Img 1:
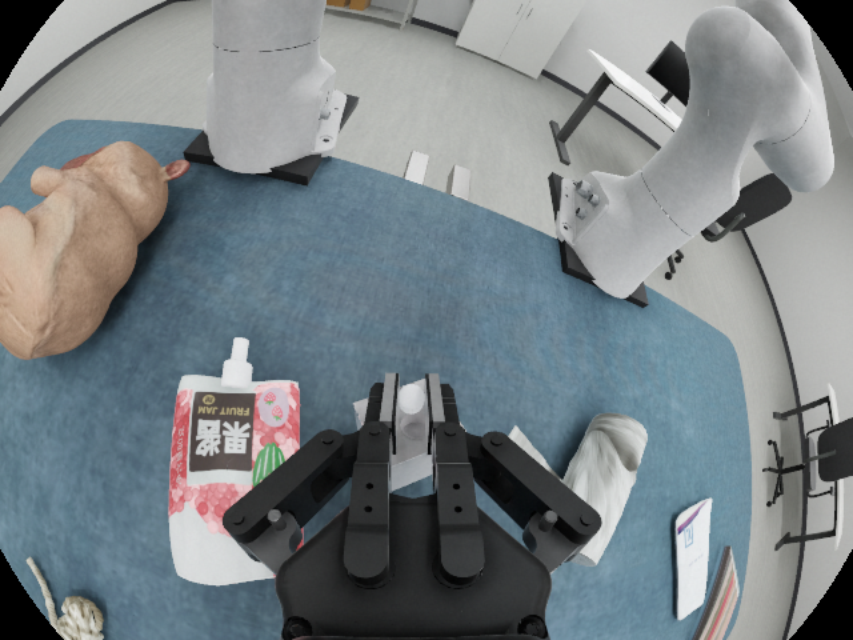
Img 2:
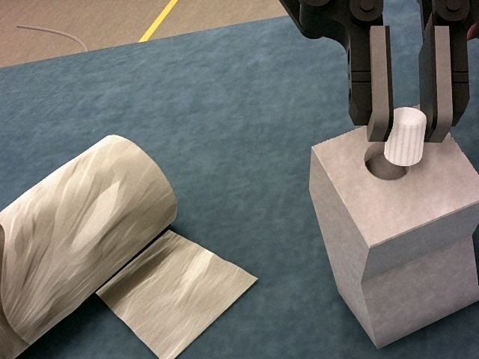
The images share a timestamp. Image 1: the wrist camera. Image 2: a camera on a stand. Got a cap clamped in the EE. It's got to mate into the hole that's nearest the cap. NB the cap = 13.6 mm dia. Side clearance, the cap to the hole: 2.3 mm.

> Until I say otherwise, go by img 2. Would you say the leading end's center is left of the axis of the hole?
No

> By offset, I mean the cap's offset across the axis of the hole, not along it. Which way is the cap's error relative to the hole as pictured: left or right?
Right

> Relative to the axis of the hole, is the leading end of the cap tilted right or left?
Right

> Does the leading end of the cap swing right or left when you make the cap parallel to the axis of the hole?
Left

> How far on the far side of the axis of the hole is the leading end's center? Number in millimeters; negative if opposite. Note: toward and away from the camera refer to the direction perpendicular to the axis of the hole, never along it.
-6

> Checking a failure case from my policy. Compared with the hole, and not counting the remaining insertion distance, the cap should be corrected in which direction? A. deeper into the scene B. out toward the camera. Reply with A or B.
A

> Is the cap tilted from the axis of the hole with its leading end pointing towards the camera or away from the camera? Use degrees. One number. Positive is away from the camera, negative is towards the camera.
-26

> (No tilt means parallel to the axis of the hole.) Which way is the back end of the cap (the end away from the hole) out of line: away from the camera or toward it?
Away from the camera
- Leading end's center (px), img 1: [411, 402]
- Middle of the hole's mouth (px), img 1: [416, 425]
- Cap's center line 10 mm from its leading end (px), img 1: [411, 399]
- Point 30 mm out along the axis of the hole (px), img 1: [418, 393]
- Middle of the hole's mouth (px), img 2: [387, 160]
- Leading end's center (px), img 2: [402, 157]
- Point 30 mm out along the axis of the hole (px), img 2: [398, 116]
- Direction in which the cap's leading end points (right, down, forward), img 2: [0.03, 0.83, 0.55]
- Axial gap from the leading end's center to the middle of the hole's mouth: 13 mm
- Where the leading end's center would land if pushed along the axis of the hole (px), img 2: [397, 175]
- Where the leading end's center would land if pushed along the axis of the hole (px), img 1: [410, 415]

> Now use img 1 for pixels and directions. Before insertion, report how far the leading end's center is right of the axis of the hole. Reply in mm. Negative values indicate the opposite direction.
-4
